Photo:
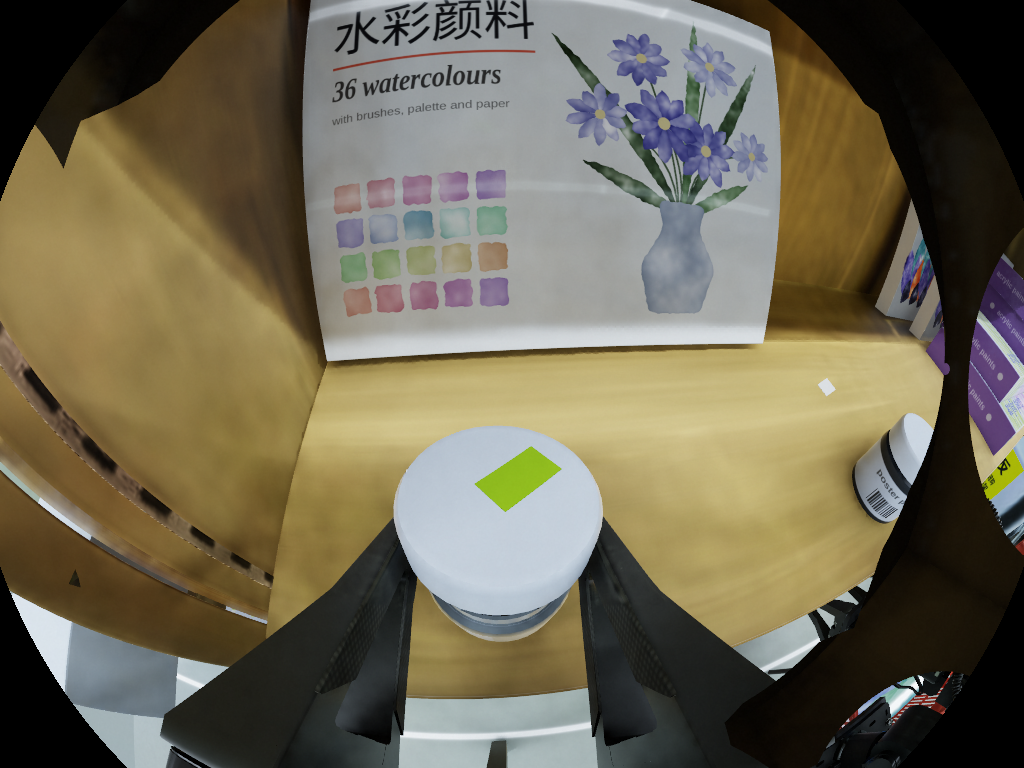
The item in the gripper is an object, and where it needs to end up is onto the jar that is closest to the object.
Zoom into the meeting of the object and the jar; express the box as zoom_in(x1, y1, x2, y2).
zoom_in(360, 420, 630, 690)
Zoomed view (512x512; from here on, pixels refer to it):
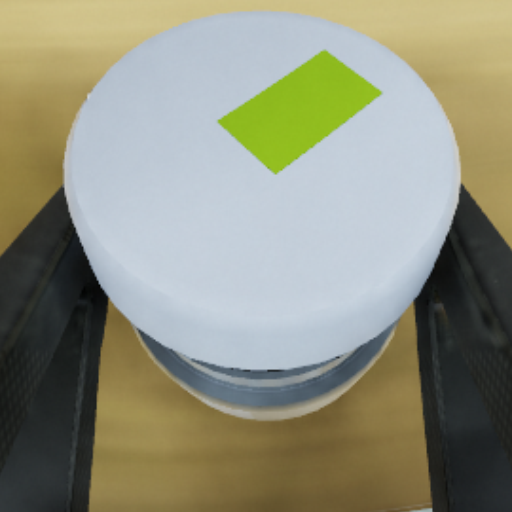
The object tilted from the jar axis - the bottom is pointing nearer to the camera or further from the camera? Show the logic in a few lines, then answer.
If it were straight, the object would be seen about 21° from end-on
It's seen about 32° from end-on
Its back end leans 32 - 21 = 11° further from the camera, so its bottom points nearer to the camera
=> nearer
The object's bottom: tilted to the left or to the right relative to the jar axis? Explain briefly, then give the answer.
Bottom at x=261, y=203
10 mm back along its center line: x=262, y=159
If it were straight, that would be at x=260, y=174
The difference has a component of 3.0 px to the right
At about 8.51 px/mm, that's 3.0 / 8.51 = 0.4 mm
Its back end leans asin(0.4 / 10) = 2° that way, so its bottom points to the left
=> left
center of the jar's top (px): x=262, y=246
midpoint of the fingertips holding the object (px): x=260, y=207
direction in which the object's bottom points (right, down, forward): [-0.03, 0.81, 0.59]
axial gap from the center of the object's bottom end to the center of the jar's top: 17.0 mm
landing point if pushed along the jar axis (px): x=264, y=242
